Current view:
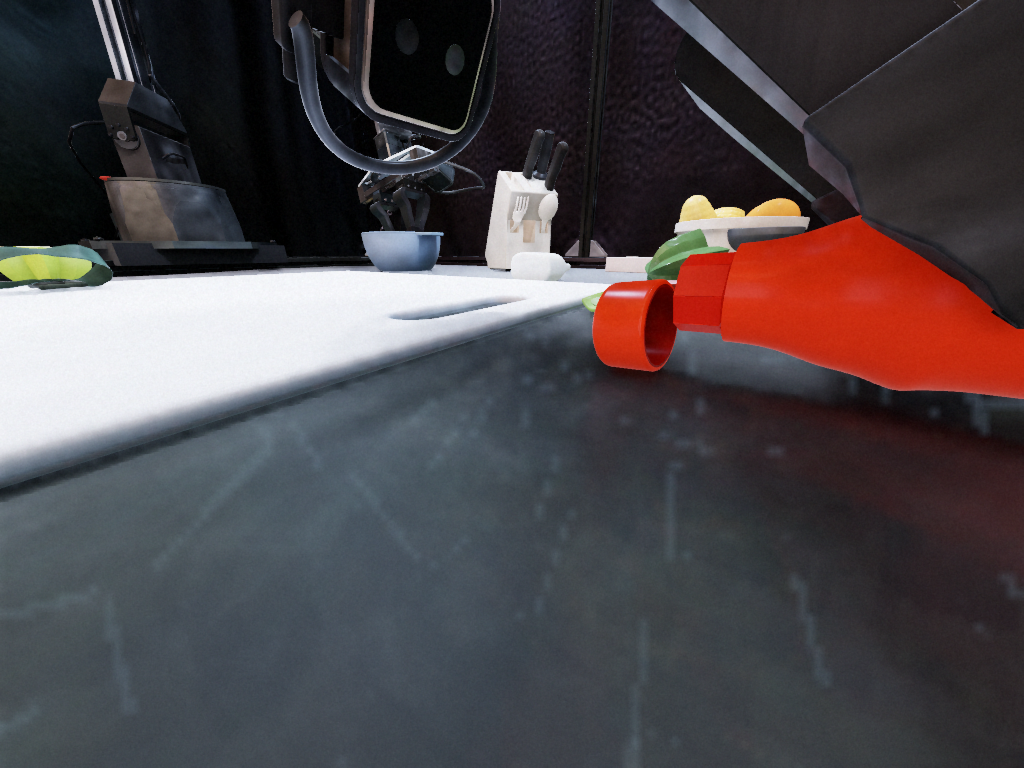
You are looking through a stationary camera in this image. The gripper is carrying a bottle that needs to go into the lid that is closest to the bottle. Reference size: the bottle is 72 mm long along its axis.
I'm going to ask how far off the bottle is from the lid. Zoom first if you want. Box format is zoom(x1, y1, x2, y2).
zoom(540, 90, 1000, 550)
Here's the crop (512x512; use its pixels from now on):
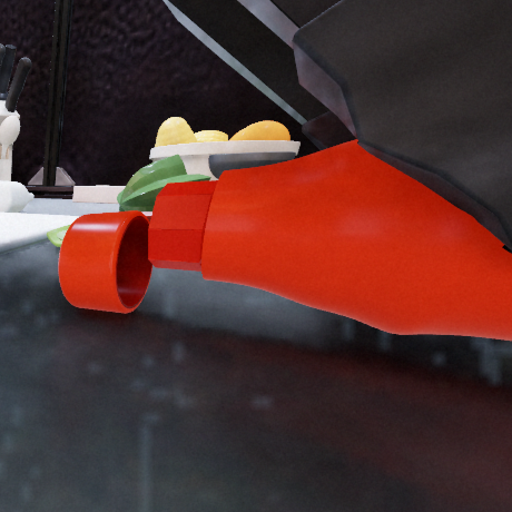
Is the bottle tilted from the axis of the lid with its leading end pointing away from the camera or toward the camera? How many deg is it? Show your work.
Leading end at (161, 226)
30 mm back along its center line: (390, 228)
If it were straight, that would be at (395, 217)
The difference has a component of 1.3 px away from the camera
At about 0.68 px/mm, that's 1.3 / 0.68 = 1.9 mm
Its rear end leans asin(1.9 / 30) = 4° that way, so its leading end points toward the camera
Answer: toward, 4 degrees
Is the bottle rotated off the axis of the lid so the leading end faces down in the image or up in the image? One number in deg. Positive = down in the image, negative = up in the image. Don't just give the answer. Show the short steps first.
Leading end at (161, 226)
30 mm back along its center line: (390, 228)
If it were straight, that would be at (395, 217)
The difference has a component of 11.1 px down in the image
At about 7.65 px/mm, that's 11.1 / 7.65 = 1.5 mm
Its rear end leans asin(1.5 / 30) = 3° that way, so its leading end points up in the image
Answer: -3
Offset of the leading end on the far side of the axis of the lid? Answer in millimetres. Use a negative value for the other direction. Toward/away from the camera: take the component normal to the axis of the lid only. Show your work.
Leading end at (161, 226), lid at (135, 263)
Gap along the axis ≈ 3.0 mm
Pushed straight in, it lands at (145, 227)
Its miss has a component of 5.8 px away from the camera
Scale that way ≈ 1.94 px/mm
Offset = 5.8 / 1.94 = 3.0 mm
Answer: 3.0
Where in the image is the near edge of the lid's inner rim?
(116, 265)
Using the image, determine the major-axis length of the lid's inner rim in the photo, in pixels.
88 px
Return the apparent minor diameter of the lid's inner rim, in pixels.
34 px
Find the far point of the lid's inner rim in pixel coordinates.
(151, 262)
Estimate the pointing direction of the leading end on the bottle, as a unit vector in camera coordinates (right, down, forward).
[-0.74, -0.19, 0.64]
